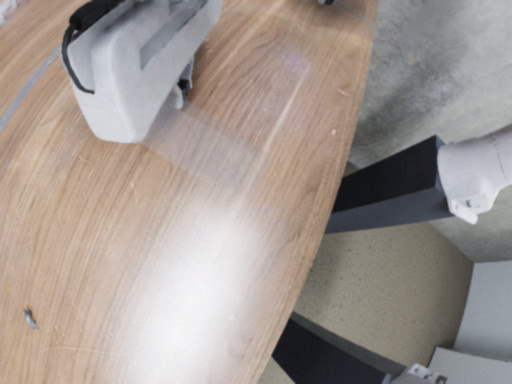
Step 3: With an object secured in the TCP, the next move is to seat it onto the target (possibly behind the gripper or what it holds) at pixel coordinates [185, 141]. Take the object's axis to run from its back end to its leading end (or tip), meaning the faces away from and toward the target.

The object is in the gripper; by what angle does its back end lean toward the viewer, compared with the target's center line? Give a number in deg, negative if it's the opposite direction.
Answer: 1
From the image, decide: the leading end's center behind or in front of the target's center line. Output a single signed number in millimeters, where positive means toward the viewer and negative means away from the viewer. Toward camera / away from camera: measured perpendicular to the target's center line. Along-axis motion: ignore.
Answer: 5.6
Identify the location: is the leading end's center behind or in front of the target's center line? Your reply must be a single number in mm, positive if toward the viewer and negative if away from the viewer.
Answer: 5.6
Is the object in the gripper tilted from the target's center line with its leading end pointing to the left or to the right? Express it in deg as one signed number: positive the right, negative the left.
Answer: -4
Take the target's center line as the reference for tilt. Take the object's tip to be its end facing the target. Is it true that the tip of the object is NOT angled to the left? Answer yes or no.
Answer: no
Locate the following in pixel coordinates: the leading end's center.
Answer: [201, 139]
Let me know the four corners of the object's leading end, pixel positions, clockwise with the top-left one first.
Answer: [161, 85], [273, 157], [248, 201], [127, 124]
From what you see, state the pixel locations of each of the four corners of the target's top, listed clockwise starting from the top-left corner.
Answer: [150, 93], [255, 153], [229, 199], [117, 132]
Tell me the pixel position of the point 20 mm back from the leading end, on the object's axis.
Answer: [204, 131]
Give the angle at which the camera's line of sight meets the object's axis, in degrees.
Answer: 24
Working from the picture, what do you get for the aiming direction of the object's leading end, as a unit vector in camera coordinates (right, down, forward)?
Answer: [-0.35, 0.18, 0.92]
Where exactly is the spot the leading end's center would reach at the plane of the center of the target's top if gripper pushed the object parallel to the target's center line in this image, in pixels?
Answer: [200, 147]
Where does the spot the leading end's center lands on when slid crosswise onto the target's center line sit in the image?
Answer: [185, 133]
